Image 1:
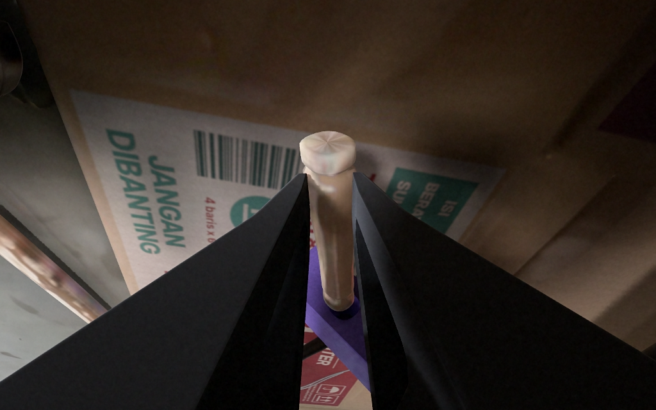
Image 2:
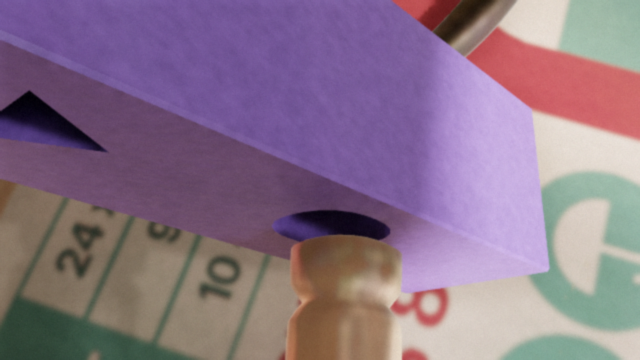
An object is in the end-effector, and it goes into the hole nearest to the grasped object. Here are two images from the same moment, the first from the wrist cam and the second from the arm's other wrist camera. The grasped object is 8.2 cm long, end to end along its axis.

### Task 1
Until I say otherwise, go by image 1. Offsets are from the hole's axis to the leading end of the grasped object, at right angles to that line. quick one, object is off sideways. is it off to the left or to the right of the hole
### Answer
to the left
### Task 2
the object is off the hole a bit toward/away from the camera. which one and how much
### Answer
away, 2.7 mm
